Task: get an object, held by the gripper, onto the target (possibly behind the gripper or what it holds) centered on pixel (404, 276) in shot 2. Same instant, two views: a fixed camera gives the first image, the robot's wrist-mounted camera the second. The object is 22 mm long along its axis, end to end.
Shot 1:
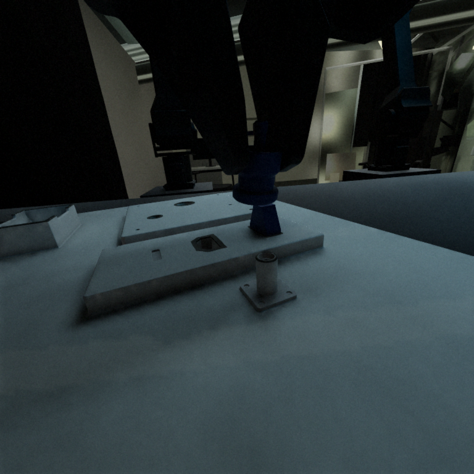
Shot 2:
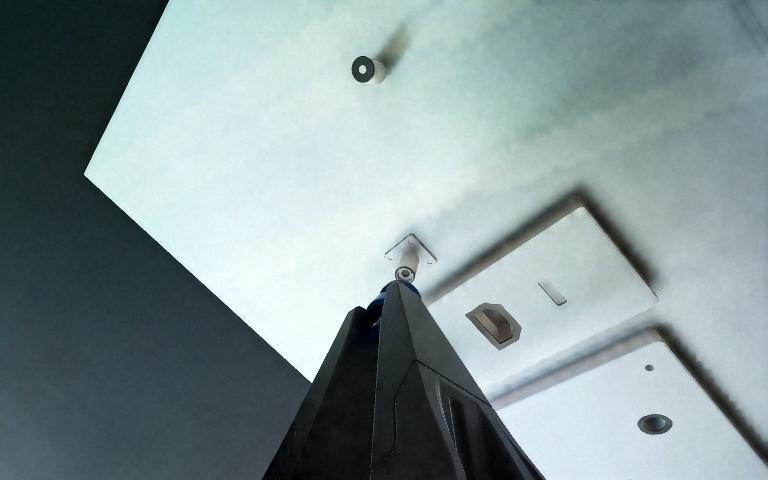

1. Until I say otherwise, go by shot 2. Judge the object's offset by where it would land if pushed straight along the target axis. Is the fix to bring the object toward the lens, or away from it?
Away from the lens, 5 mm.
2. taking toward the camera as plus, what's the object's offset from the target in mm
+5 mm
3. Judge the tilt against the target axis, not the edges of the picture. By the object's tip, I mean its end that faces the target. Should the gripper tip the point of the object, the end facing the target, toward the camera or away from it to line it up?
Toward the camera
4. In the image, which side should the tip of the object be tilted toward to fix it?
Left
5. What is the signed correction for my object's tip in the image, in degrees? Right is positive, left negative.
-11°
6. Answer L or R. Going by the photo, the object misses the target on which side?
R
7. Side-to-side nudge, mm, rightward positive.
-1 mm
